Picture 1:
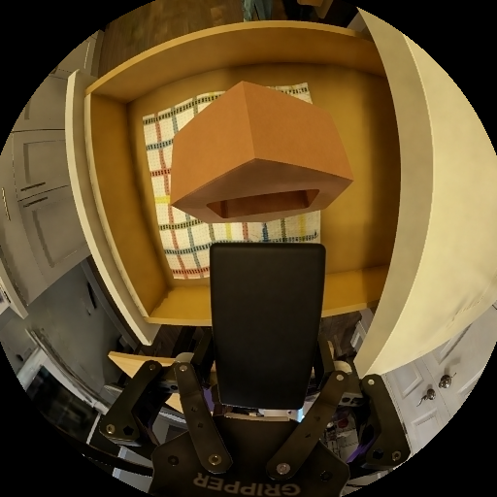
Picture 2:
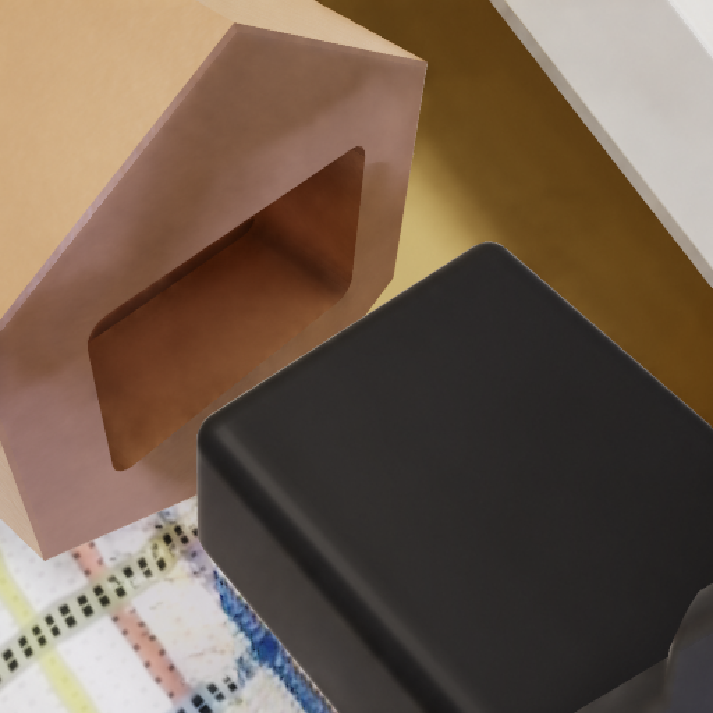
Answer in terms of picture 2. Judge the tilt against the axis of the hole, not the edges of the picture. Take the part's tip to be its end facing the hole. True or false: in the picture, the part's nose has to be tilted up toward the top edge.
False
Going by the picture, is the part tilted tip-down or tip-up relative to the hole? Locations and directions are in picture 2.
tip-up
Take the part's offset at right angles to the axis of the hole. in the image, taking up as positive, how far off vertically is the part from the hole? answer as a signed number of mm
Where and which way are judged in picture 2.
-0.7 mm
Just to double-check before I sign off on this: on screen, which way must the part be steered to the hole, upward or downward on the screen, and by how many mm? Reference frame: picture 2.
Upward, 0.7 mm
